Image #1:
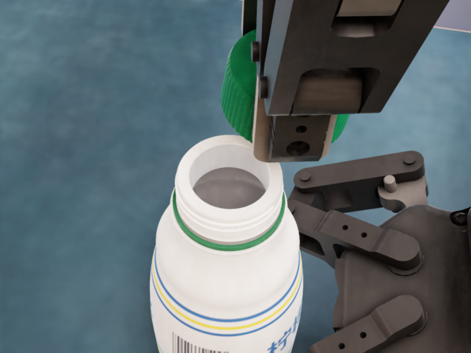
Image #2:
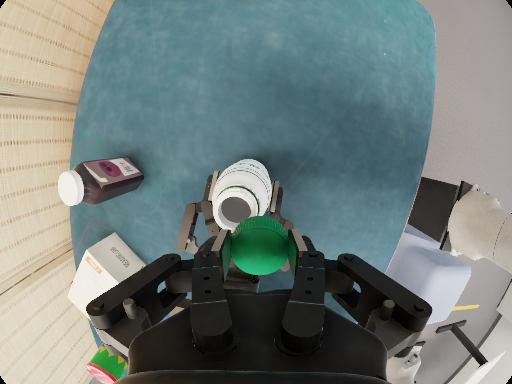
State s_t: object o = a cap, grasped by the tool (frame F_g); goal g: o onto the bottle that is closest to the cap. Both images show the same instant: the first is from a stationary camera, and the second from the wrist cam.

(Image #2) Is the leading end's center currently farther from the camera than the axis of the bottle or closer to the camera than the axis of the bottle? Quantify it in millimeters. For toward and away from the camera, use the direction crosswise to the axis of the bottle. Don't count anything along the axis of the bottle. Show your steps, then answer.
Image #2: leading end at (259, 240), bottle at (234, 212)
Image #1: leading end at (284, 104), bottle at (229, 174)
Let g be the gap along the axis, d the offset away from image #2's camera, and s the offset to the right in image #2
s ≈ 22.9 mm
In image #2 it looks 12.2 mm out along the axis: 0.32 g + 0.93 d - 0.2 s = 12.2
In image #1 it looks 23.3 mm out along the axis: 0.59 g - 0.1 d + 0.8 s = 23.3
Solving: g = 10.9 mm, d = 14.3 mm
Final answer: farther, 14.3 mm
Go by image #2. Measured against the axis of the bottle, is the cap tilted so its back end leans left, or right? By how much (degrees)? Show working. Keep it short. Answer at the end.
Leading end at (259, 240)
10 mm back along its center line: (259, 248)
If it were straight, that would be at (259, 246)
The difference has a component of 0.5 px right
At about 1.41 px/mm, that's 0.5 / 1.41 = 0.4 mm
Its back end leans asin(0.4 / 10) = 2° that way, so its leading end points left
Final answer: right, 2°
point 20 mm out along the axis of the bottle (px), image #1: (230, 134)
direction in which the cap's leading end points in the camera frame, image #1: [-0.14, 0.60, 0.79]
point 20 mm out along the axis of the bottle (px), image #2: (230, 221)
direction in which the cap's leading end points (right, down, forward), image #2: [0.02, -0.31, 0.95]
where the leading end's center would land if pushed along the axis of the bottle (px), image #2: (259, 235)
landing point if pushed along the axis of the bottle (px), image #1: (281, 126)
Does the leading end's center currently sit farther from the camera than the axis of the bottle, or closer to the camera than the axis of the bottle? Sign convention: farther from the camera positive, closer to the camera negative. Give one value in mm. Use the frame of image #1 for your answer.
22.1
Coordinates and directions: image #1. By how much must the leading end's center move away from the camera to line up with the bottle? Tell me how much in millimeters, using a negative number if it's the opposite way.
-22.1
